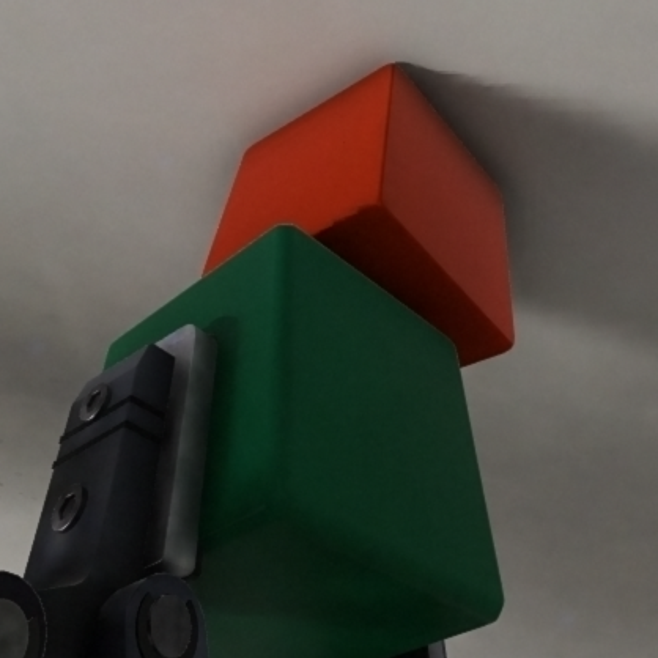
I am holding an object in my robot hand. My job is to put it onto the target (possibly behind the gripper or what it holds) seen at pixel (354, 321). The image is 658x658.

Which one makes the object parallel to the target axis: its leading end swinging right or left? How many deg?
8° right
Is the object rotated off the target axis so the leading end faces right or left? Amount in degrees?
8° left
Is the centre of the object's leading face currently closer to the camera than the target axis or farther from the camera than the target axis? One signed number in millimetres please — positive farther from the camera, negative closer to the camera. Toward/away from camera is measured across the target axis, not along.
-2
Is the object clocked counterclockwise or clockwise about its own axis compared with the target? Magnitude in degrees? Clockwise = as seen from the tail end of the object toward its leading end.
4° counterclockwise
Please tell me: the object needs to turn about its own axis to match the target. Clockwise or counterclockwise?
Clockwise
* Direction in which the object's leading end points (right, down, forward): [-0.02, -0.61, 0.79]
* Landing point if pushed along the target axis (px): (290, 305)
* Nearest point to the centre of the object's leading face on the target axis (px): (350, 357)
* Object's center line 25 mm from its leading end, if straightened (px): (259, 458)
